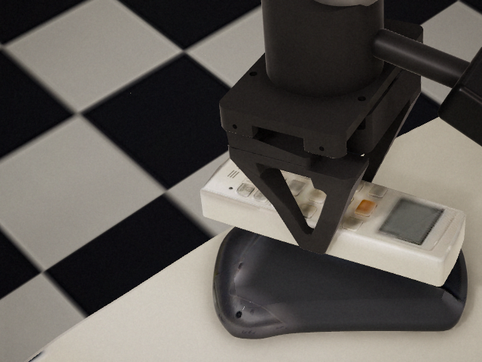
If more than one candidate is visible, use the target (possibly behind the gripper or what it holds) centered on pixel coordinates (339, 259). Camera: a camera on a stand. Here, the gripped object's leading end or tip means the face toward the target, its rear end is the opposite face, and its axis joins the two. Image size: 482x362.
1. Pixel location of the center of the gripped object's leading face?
x=333, y=226

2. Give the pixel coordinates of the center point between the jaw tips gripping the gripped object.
x=331, y=224

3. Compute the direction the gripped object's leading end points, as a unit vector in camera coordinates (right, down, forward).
[0.07, 0.76, 0.64]

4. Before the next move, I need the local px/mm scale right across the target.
1.8

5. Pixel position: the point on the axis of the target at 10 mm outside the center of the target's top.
x=340, y=247

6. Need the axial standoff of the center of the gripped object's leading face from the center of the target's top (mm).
15

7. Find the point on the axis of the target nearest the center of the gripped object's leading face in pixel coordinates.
x=340, y=242

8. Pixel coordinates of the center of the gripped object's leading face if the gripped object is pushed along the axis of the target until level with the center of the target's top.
x=332, y=243

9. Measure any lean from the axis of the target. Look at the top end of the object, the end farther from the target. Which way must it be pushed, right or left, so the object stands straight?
Right

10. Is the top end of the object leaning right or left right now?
Left

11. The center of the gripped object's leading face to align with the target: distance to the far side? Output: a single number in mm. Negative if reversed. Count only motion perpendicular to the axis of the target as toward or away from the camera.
-11

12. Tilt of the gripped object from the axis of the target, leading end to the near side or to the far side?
near side

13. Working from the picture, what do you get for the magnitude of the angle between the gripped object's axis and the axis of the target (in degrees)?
8
